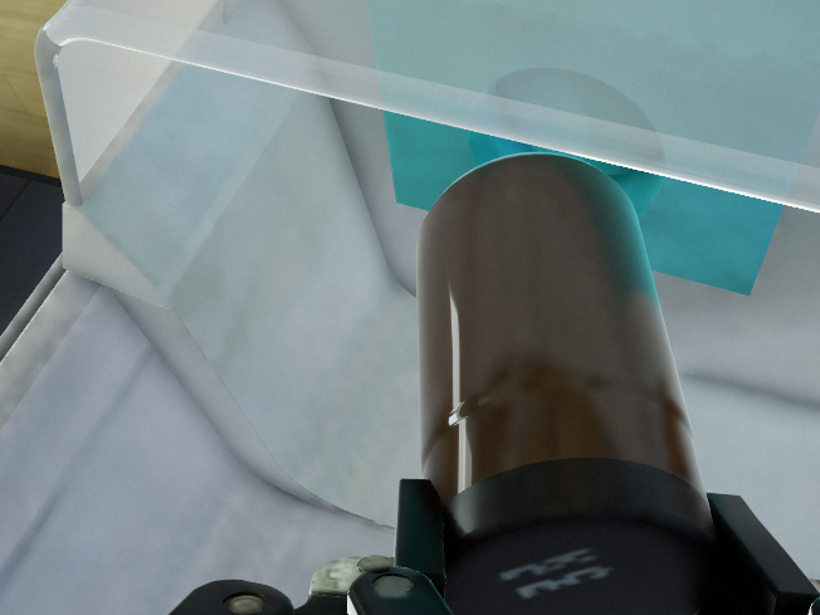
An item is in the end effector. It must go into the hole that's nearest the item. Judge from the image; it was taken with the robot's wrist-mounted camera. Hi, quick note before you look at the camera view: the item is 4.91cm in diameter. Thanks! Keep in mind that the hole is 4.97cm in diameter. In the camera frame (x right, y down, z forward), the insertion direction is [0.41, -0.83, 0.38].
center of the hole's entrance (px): [562, 153]
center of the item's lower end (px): [524, 236]
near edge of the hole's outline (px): [598, 79]
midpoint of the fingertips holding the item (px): [556, 532]
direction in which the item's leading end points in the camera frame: [0.01, -0.78, 0.62]
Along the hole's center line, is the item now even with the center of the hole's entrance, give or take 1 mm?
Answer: no
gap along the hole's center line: 30.6 mm
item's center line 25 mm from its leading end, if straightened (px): [483, 322]
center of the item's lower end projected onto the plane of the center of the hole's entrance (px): [569, 141]
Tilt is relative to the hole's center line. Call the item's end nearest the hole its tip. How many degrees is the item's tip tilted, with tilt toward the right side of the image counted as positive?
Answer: -21°
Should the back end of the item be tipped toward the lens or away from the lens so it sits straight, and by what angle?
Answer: Away from the lens, 18°
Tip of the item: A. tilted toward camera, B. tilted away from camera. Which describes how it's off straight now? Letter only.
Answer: B
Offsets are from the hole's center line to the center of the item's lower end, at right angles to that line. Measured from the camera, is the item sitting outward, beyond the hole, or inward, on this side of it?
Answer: Inward
